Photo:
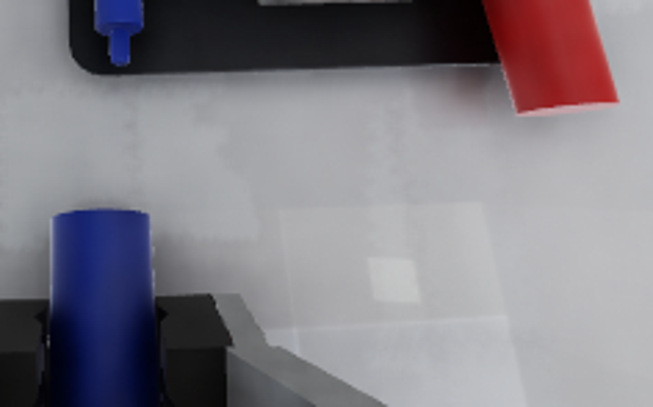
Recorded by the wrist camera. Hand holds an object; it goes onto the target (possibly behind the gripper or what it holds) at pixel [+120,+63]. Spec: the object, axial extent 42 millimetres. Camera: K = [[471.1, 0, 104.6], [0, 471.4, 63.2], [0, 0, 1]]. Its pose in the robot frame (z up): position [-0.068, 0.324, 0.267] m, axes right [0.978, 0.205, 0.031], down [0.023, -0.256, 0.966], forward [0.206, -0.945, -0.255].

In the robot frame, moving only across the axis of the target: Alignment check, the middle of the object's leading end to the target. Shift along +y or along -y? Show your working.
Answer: Move right ≈ 5.0 mm, along [0.98, 0.22, 0.00]
Move to the far side ≈ 9.6 mm, along [0.22, -0.98, 0.00]
y: 5.0 × 0.22 + 9.6 × -0.98 = -8.3 mm
Answer: -y

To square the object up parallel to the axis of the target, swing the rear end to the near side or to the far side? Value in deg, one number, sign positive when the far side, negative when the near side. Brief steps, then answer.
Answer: If it were straight, the object would be seen about 93° from end-on
It's seen about 80° from end-on
Its rear end leans 93 - 80 = 13° to the near side, so its leading end points to the far side
Answer: 13

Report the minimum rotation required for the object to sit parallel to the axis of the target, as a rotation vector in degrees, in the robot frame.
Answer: [13, 3, 0]

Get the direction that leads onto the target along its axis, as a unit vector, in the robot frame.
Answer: [0.00, 0.00, -1.00]

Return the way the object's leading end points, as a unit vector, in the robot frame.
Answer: [0.06, -0.23, -0.97]

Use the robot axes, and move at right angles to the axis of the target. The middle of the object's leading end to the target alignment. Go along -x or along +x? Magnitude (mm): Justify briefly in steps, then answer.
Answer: Move right ≈ 5.0 mm, along [0.98, 0.22, 0.00]
Move to the far side ≈ 9.6 mm, along [0.22, -0.98, 0.00]
x: 5.0 × 0.98 + 9.6 × 0.22 = 7.0 mm
Answer: 7.0 mm +x

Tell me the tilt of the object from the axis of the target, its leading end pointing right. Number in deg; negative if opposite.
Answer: 0

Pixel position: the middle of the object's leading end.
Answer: (101, 219)

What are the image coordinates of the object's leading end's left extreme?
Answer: (51, 220)

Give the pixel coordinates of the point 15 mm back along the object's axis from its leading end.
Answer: (102, 308)

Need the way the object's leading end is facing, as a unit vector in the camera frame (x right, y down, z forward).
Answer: [-0.02, -0.88, 0.47]

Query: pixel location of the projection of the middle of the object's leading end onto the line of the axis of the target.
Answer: (126, 215)

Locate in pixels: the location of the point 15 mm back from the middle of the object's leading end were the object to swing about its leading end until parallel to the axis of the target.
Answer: (103, 306)
